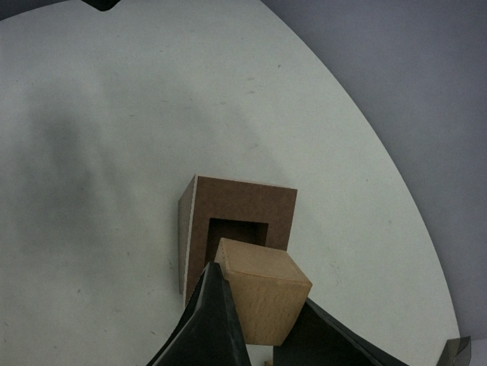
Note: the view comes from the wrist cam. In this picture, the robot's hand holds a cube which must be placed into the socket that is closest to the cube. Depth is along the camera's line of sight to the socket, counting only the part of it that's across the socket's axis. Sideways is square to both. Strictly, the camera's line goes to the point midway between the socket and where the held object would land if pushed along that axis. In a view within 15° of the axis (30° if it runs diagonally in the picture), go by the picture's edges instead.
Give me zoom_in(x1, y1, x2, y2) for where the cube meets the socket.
zoom_in(140, 160, 320, 340)
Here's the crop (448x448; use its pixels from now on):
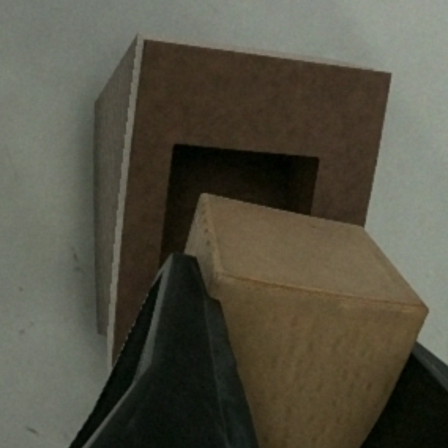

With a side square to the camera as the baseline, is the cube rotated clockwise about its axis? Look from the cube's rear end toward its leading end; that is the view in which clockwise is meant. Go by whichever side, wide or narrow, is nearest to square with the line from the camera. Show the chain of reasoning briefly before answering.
Across its leading end, its midline runs from (179, 267) to (337, 296)
Square to the camera, that would run from (181, 307) to (340, 257)
So it's rolled about 32° clockwise
Answer: yes

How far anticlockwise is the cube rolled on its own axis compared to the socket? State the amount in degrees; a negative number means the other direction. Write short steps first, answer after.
Across its leading end, its midline runs from (179, 267) to (337, 296)
Matched to the socket, that would run from (177, 276) to (340, 287)
So it's rolled about 7° clockwise
Answer: -7

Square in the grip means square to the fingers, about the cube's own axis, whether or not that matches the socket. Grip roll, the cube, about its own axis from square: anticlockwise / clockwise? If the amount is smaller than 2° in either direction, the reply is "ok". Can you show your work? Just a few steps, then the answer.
Across its leading end, its midline runs from (179, 267) to (337, 296)
Square in the fingers, that would run from (182, 257) to (333, 305)
So it's rolled about 8° anticlockwise
Answer: anticlockwise

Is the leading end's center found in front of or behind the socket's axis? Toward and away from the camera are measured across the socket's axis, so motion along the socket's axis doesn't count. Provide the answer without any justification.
behind

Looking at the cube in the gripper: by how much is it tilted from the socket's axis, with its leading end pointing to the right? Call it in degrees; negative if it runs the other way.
6

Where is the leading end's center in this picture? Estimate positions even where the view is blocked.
(261, 283)

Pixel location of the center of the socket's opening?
(238, 221)

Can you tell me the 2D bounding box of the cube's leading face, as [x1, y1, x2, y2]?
[160, 190, 363, 359]

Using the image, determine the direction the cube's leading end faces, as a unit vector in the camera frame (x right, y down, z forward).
[-0.15, -0.12, 0.98]

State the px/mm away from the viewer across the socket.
4.2

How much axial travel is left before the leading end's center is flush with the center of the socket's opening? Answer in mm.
22.9 mm

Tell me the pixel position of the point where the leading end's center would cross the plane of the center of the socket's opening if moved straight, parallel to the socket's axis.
(235, 237)

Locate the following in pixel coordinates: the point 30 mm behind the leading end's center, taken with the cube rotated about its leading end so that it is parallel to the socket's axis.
(314, 376)

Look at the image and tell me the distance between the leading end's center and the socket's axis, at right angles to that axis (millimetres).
3.7 mm

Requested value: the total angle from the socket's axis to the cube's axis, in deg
6°
